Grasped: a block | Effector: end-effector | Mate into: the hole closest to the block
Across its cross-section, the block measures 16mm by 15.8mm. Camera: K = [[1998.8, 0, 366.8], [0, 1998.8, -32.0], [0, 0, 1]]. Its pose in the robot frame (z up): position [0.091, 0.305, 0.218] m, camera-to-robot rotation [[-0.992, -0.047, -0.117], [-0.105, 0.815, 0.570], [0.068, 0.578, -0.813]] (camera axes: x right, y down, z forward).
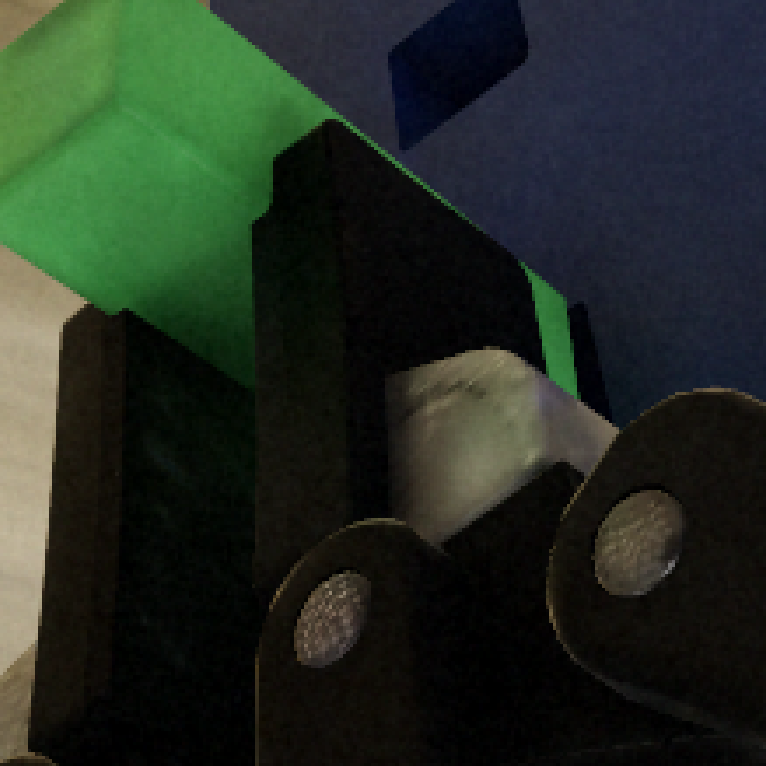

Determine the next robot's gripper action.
Roll the block 5 degrees counterclockwise, as seen from its rear end. Then guide it straight in.

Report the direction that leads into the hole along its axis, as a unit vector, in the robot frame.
[-0.75, 0.66, 0.00]

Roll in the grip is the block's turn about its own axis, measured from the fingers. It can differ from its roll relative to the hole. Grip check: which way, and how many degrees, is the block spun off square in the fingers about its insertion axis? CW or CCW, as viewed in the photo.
CW 5°

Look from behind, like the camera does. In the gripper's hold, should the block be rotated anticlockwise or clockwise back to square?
It should be rotated anticlockwise by 5 degrees.

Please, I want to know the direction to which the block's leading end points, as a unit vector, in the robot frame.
[-0.75, 0.66, -0.01]

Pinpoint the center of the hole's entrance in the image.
(520, 426)

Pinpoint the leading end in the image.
(505, 416)

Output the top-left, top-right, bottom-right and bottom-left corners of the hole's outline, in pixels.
(432, 402), (585, 297), (620, 454), (452, 561)

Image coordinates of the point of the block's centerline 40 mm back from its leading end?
(139, 153)

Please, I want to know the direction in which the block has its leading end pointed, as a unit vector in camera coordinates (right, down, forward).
[0.67, 0.57, 0.47]

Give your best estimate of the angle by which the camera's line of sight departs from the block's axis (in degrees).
51 degrees

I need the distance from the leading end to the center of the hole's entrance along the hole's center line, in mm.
2.2 mm

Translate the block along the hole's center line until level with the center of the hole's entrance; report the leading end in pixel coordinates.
(522, 429)

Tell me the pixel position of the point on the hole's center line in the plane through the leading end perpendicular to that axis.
(502, 413)

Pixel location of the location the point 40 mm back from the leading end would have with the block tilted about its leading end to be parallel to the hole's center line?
(139, 150)
